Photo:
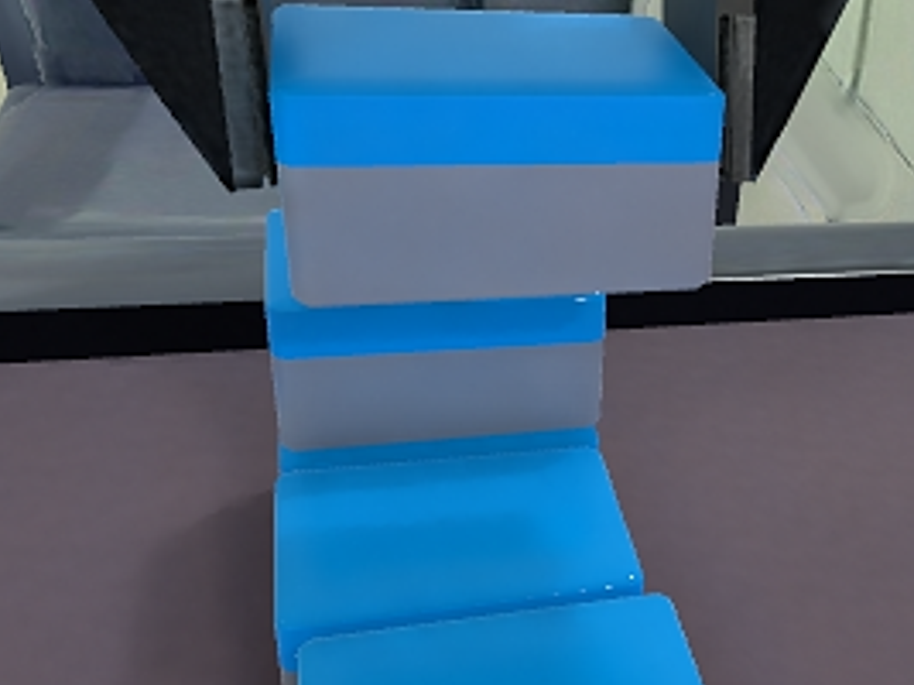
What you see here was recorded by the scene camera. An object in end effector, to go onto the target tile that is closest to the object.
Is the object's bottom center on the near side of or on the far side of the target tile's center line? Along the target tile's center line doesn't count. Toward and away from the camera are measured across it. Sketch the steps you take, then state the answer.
Bottom at (496, 241), target tile at (456, 522)
Gap along the axis ≈ 46.2 mm
Pushed straight on, it lands at (495, 509)
Its miss has a component of 10.9 px to the far side
Scale that way ≈ 4.03 px/mm
Offset = 10.9 / 4.03 = 2.7 mm
Final answer: Far side
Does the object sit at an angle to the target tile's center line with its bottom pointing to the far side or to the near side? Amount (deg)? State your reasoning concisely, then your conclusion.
Bottom at (496, 241)
20 mm back along its center line: (493, 97)
If it were straight, that would be at (496, 99)
The difference has a component of 1.8 px to the far side
At about 2.74 px/mm, that's 1.8 / 2.74 = 0.7 mm
Its back end leans asin(0.7 / 20) = 2° that way, so its bottom points to the near side
Final answer: 2° to the near side
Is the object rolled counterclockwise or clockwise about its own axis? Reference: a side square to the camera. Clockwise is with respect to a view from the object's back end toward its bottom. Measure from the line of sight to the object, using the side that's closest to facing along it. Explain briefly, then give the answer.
Across its bottom, its midline runs from (291, 248) to (679, 235)
Square to the camera, that would run from (293, 238) to (683, 244)
So it's rolled about 7° counterclockwise
Final answer: Counterclockwise
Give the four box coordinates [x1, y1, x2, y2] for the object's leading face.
[291, 187, 714, 313]
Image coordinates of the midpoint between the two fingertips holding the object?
(496, 176)
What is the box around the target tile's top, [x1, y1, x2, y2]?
[273, 440, 648, 626]
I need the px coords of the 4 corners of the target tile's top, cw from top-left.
(274, 467), (599, 440), (648, 579), (273, 626)
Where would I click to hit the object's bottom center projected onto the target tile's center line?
(451, 249)
